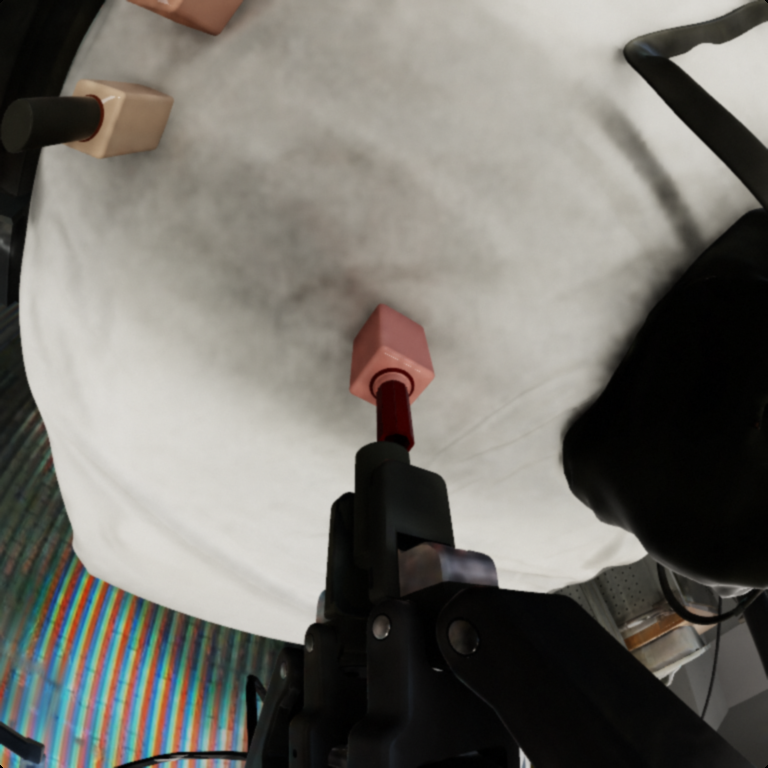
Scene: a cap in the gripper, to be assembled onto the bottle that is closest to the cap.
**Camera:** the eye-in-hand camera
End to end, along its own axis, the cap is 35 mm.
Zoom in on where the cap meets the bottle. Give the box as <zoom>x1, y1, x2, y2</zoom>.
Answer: <zoom>340, 390, 440, 490</zoom>
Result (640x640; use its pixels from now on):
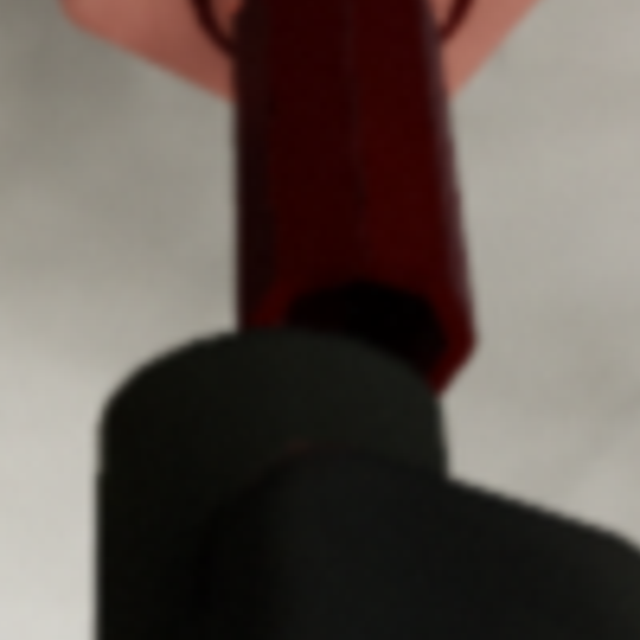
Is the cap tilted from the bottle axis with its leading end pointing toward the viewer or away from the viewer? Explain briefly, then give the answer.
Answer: Leading end at (271, 433)
10 mm back along its center line: (277, 605)
If it were straight, that would be at (275, 593)
The difference has a component of 12.1 px away from the viewer
At about 13.39 px/mm, that's 12.1 / 13.39 = 0.9 mm
Its back end leans asin(0.9 / 10) = 5° that way, so its leading end points toward the viewer
=> toward
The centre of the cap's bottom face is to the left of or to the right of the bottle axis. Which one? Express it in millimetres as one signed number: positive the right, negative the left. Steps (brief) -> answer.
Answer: Leading end at (271, 433), bottle at (357, 344)
Gap along the axis ≈ 10.0 mm
Pushed straight on, it lands at (267, 291)
Its miss has a component of 87.9 px to the left
Scale that way ≈ 19.15 px/mm
Offset = 87.9 / 19.15 = 4.6 mm
=> -4.6
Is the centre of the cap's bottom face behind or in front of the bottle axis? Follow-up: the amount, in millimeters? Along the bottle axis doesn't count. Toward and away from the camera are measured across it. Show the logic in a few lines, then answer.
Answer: Leading end at (271, 433), bottle at (357, 344)
Gap along the axis ≈ 10.0 mm
Pushed straight on, it lands at (267, 291)
Its miss has a component of 57.1 px toward the viewer
Scale that way ≈ 13.5 px/mm
Offset = 57.1 / 13.5 = 4.2 mm
=> in front, 4.2 mm
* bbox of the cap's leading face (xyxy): [98, 324, 444, 531]
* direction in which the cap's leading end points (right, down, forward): [-0.03, -0.66, 0.75]
